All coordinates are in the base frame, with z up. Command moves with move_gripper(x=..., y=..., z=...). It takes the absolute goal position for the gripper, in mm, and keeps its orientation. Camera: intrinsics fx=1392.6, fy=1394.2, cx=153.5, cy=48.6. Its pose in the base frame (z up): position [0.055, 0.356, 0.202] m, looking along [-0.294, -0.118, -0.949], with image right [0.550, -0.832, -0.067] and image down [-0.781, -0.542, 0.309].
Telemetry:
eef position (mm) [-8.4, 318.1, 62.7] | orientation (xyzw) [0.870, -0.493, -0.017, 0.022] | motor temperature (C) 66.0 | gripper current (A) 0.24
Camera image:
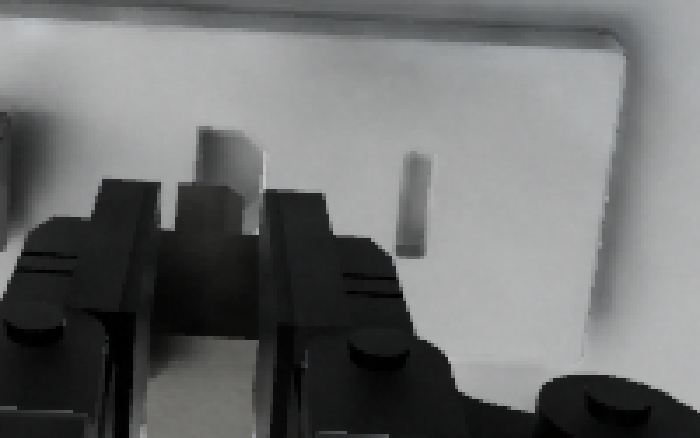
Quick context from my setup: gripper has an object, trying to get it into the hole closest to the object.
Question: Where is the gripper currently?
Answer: [-8.4, 318.1, 62.7]
